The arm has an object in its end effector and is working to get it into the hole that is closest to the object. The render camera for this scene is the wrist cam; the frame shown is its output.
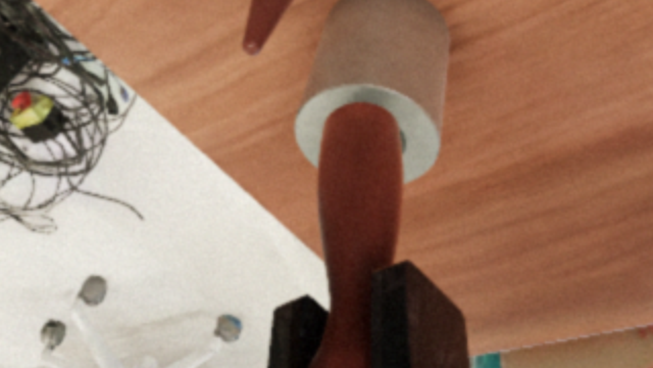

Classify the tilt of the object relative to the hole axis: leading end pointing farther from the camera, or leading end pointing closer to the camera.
Farther
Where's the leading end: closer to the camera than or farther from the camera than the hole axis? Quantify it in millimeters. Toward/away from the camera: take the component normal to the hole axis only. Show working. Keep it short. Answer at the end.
Leading end at x=361, y=129, hole at x=365, y=140
Gap along the axis ≈ 7.8 mm
Pushed straight in, it lands at x=365, y=106
Its miss has a component of 33.2 px closer to the camera
Scale that way ≈ 2.87 px/mm
Offset = 33.2 / 2.87 = 11.6 mm
Final answer: 11.6 mm closer
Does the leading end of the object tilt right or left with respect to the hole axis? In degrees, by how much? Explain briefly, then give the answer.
Leading end at x=361, y=129
50 mm back along its center line: x=358, y=322
If it were straight, that would be at x=320, y=323
The difference has a component of 37.2 px right
At about 5.58 px/mm, that's 37.2 / 5.58 = 6.7 mm
Its tail end leans asin(6.7 / 50) = 8° that way, so its leading end points left
Final answer: 8° left
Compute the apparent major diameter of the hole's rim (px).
81
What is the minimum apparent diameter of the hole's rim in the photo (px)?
56
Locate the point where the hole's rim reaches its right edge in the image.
x=405, y=148
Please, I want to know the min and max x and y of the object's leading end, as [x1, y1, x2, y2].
[322, 100, 399, 156]
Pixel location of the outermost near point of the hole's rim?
x=371, y=111
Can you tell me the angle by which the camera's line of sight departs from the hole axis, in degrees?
47
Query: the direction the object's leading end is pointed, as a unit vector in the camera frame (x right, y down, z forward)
[0.06, -0.66, 0.75]
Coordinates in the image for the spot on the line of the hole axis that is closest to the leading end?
x=360, y=163
